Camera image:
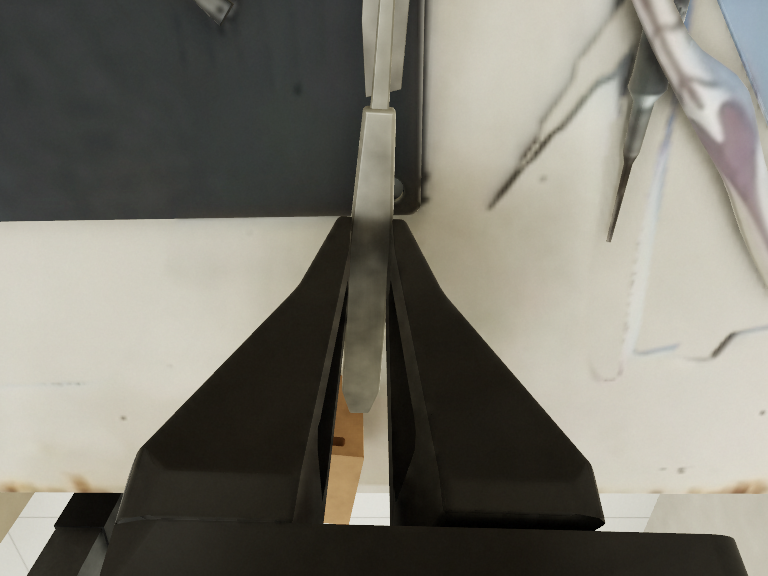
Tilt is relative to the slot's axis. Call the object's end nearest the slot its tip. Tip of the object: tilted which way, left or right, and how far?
5.6° to the right

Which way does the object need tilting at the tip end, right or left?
Left

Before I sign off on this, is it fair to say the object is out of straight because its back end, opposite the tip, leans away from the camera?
No

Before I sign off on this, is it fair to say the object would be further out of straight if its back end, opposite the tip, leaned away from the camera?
No

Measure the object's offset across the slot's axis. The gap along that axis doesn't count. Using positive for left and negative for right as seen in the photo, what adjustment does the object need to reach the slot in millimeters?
+8.9 mm

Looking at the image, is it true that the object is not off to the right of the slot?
No
